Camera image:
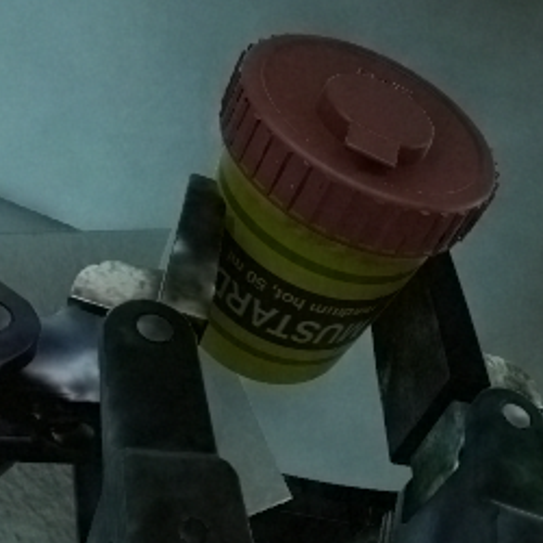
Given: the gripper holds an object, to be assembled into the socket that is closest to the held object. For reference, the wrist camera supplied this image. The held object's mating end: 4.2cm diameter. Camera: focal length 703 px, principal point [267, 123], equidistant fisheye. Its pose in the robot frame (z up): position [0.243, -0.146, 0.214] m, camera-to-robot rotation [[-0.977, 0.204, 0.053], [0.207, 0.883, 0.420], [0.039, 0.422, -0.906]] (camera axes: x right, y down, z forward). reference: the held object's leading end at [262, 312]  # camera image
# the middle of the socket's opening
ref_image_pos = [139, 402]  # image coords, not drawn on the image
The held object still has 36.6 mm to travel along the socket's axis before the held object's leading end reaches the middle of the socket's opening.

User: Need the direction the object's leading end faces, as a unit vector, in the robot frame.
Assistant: [0.53, 0.83, -0.16]

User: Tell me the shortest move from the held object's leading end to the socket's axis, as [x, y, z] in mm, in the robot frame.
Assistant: [7.3, -4.0, 10.7]

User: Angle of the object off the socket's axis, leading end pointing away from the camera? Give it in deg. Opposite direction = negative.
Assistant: 4.3

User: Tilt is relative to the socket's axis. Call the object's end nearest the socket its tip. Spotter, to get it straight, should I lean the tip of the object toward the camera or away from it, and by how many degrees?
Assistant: Toward the camera, 4.3°

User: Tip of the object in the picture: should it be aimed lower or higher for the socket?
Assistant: higher

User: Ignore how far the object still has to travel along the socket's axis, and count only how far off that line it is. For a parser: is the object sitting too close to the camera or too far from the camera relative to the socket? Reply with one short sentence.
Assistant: It is too far from the camera.
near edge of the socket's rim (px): [69, 452]
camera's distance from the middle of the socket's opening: 16.9 cm
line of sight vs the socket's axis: 34.5 deg
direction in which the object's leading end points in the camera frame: [-0.35, 0.78, 0.52]
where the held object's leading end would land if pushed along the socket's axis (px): [177, 377]
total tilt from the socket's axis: 16.0 deg
